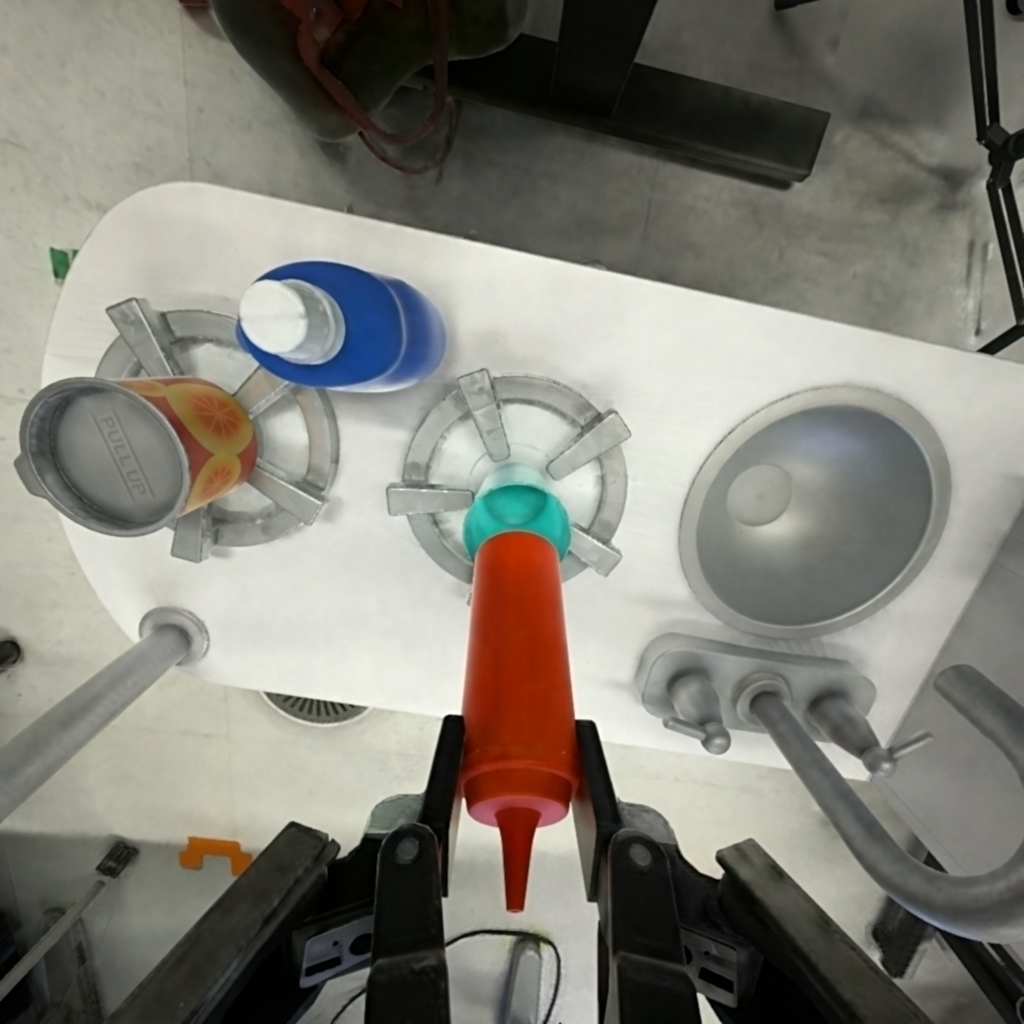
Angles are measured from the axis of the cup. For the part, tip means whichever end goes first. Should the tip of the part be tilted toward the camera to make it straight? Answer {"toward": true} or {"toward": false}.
{"toward": false}
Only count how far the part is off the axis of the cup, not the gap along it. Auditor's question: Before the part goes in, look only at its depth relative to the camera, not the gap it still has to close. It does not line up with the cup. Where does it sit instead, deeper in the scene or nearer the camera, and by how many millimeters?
Deeper in the scene, 6.6 mm
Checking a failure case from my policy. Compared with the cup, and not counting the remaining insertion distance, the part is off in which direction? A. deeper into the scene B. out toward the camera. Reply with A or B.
A
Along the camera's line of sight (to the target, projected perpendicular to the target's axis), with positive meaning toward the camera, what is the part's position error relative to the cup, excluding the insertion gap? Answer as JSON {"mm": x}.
{"mm": -6.6}
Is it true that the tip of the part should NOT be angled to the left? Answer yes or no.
no
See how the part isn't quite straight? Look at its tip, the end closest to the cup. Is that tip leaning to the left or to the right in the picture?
Right
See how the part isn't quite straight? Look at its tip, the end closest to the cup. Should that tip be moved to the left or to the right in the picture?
Left
